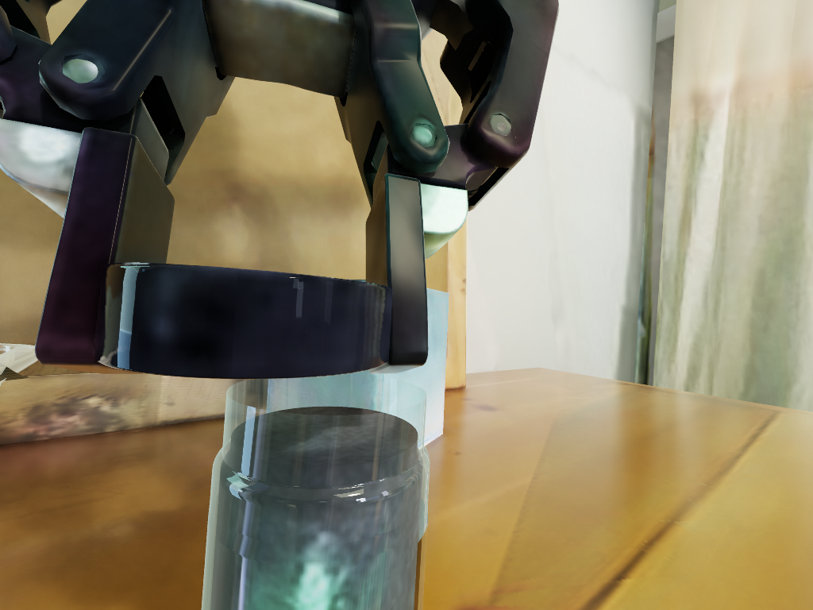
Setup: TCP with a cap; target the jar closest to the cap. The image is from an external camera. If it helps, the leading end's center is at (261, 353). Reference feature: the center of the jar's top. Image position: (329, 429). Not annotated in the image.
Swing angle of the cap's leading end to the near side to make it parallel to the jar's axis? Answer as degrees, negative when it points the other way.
1

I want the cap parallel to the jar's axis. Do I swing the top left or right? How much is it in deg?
0°

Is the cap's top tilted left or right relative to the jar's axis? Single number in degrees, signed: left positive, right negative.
0

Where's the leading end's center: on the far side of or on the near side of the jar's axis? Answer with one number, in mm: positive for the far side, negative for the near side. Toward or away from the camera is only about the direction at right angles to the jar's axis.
-8.4

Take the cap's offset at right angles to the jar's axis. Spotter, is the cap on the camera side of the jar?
Yes
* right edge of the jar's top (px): (415, 427)
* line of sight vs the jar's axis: 72°
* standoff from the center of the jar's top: 16.1 mm
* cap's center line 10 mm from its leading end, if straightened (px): (265, 296)
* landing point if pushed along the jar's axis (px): (255, 446)
